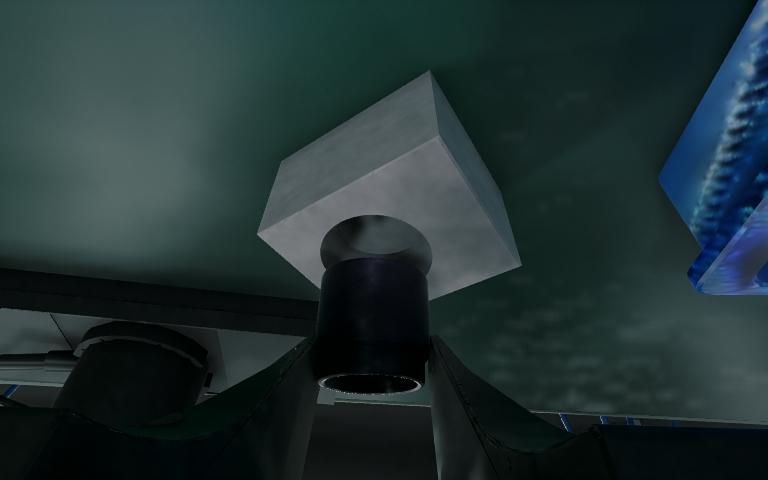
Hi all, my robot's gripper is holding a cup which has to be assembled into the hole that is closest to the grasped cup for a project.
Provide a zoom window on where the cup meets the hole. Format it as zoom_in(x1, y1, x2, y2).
zoom_in(210, 140, 500, 430)
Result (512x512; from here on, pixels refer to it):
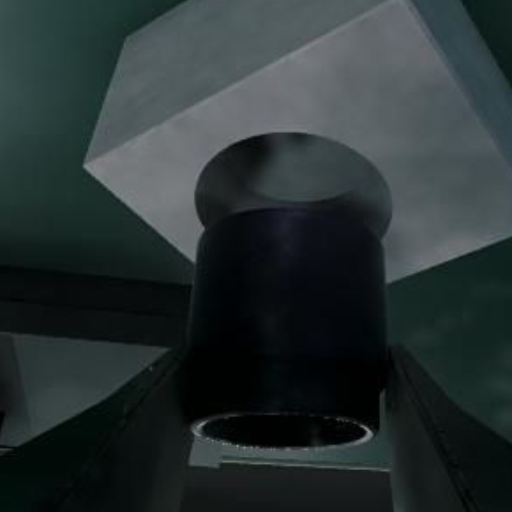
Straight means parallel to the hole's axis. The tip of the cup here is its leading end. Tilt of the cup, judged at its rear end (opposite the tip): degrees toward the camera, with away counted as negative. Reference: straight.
-17°
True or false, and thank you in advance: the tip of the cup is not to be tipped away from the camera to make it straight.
False
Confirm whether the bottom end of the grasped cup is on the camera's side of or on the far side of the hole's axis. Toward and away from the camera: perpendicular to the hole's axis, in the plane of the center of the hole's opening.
far side
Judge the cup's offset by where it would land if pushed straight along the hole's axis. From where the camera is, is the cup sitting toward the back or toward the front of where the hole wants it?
back
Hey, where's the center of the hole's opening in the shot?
(293, 208)
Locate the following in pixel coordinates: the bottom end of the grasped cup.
(291, 247)
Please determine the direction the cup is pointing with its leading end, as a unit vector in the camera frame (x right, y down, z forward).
[0.02, -0.87, 0.50]
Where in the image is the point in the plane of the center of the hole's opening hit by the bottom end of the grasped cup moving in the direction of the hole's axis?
(292, 228)
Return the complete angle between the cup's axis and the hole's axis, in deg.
17
